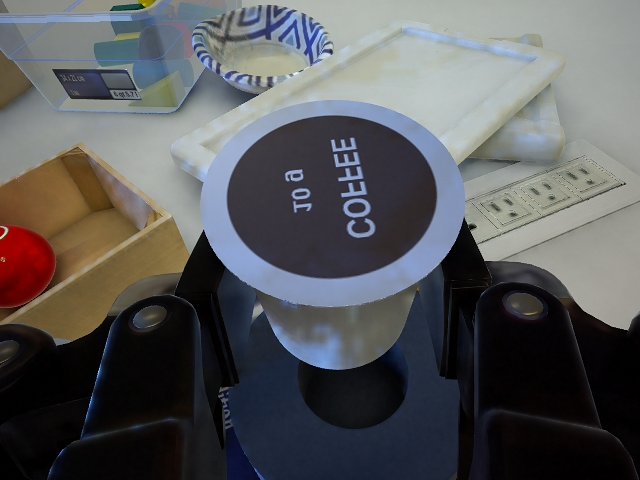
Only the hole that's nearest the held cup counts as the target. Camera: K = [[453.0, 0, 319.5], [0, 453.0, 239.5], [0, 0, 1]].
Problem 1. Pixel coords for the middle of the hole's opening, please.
[352, 372]
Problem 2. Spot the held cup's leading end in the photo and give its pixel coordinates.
[337, 301]
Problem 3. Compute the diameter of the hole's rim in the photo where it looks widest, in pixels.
112
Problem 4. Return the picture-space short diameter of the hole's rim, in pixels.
104
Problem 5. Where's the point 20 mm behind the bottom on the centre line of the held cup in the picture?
[335, 262]
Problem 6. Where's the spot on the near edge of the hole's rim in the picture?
[356, 429]
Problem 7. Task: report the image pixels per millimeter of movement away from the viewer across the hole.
2.3
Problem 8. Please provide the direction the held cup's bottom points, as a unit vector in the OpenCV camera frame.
[0.06, 0.56, 0.83]
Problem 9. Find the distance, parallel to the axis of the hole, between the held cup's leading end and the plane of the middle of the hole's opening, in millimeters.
70.0 mm
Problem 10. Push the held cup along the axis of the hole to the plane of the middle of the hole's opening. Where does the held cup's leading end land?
[346, 407]
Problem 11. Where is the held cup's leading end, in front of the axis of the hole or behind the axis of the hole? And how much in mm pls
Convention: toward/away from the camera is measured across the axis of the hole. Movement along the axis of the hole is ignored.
14.1 mm in front
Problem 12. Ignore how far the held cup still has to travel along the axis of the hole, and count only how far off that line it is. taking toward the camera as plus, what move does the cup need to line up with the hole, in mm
-14.1 mm
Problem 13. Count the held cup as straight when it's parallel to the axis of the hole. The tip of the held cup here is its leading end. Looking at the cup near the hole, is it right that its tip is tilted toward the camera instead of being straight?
No
